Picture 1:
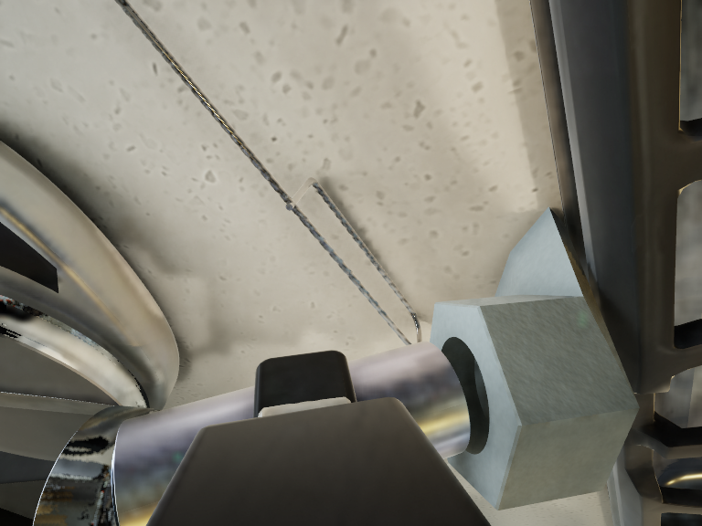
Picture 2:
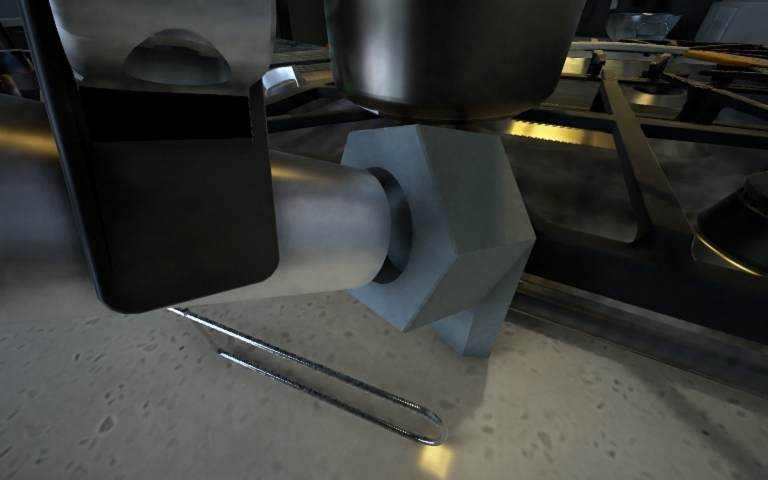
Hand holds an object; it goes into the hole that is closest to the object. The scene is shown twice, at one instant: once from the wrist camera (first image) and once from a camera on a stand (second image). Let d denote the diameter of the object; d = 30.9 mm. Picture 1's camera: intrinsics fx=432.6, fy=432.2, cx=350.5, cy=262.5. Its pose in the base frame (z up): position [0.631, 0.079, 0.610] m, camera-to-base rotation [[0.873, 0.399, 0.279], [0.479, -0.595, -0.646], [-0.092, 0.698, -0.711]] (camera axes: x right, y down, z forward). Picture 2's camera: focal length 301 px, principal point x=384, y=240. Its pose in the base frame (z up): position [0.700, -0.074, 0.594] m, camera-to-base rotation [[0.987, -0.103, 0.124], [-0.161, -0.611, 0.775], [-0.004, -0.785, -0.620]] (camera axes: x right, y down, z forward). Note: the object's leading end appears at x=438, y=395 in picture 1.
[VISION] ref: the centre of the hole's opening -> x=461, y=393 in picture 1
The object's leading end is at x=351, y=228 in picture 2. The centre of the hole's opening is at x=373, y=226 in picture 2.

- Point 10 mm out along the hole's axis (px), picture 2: x=341, y=229
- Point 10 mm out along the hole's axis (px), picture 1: x=427, y=398

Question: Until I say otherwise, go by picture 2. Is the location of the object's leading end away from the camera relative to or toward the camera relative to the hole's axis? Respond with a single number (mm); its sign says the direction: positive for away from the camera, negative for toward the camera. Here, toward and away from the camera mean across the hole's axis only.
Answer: 0

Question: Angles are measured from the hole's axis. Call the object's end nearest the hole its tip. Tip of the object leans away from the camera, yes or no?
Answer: Yes
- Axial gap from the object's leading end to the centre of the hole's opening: 7 mm
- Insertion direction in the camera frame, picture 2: [0.81, -0.12, 0.58]
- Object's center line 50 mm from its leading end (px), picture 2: x=82, y=215
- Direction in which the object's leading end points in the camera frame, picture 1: [0.94, -0.18, 0.29]
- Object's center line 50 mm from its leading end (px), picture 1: x=260, y=450

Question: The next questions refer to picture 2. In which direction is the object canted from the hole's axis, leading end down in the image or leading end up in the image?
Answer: Down

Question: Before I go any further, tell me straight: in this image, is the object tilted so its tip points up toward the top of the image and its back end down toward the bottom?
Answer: No
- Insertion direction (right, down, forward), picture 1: [0.98, -0.07, 0.19]

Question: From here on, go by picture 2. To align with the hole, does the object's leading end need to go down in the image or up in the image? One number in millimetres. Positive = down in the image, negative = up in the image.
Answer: 0
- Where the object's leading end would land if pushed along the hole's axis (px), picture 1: x=461, y=392
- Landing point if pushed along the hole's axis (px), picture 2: x=373, y=226
